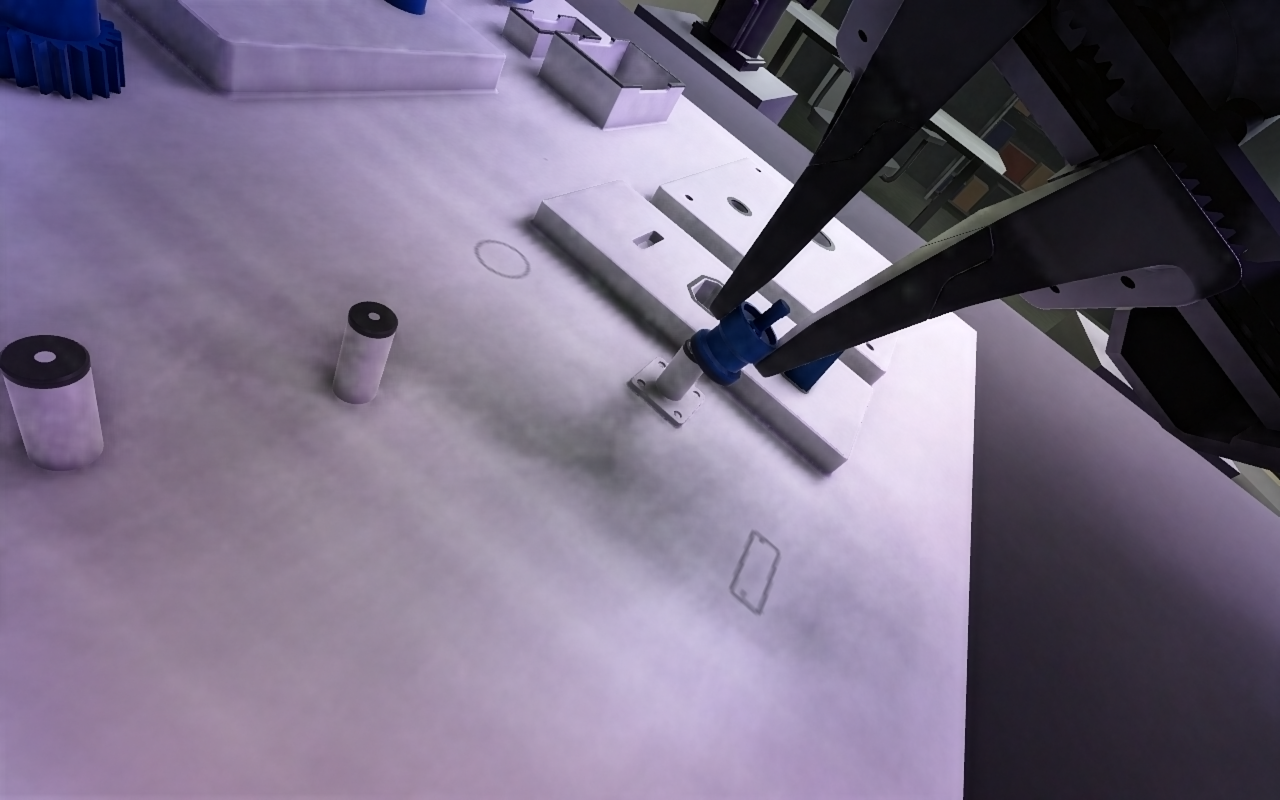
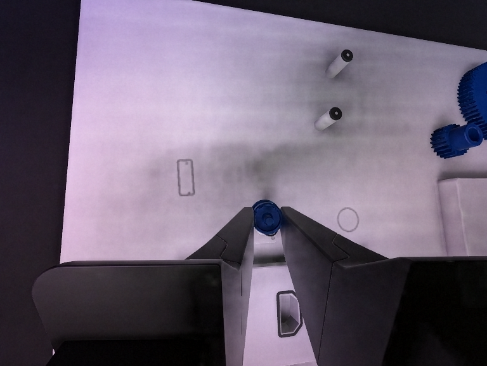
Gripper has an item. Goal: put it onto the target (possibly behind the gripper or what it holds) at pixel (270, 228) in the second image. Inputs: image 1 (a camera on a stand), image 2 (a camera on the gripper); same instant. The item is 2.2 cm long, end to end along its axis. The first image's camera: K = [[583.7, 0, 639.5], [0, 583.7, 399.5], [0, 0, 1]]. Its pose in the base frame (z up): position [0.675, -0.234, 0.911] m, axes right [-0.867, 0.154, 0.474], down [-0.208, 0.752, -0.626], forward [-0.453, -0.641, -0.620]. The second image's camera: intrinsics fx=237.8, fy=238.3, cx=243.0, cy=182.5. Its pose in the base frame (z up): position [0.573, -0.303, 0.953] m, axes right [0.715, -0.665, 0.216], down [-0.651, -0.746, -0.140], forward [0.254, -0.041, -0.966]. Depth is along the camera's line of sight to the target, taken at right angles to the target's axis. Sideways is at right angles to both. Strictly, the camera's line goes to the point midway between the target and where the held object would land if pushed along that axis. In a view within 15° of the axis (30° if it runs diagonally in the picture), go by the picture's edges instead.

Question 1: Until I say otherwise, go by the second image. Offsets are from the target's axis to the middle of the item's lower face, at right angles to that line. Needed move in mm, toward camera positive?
-4.6 mm

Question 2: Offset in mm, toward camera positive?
4.6 mm

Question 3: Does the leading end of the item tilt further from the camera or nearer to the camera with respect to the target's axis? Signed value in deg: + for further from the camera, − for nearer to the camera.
12

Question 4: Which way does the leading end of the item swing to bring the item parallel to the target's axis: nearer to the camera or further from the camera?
nearer

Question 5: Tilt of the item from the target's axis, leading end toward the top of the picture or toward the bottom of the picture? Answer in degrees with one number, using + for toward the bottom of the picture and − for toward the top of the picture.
-9
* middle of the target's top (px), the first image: [700, 349]
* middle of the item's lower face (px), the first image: [710, 361]
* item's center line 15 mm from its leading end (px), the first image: [760, 323]
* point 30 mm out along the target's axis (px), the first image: [774, 256]
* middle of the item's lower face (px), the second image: [264, 214]
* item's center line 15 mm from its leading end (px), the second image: [267, 218]
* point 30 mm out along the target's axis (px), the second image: [296, 231]
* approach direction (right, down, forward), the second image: [-0.22, 0.14, 0.97]
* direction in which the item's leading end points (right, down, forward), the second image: [0.00, 0.00, 1.00]
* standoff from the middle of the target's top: 3.7 mm
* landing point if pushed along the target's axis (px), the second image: [262, 214]
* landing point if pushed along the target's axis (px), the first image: [702, 371]
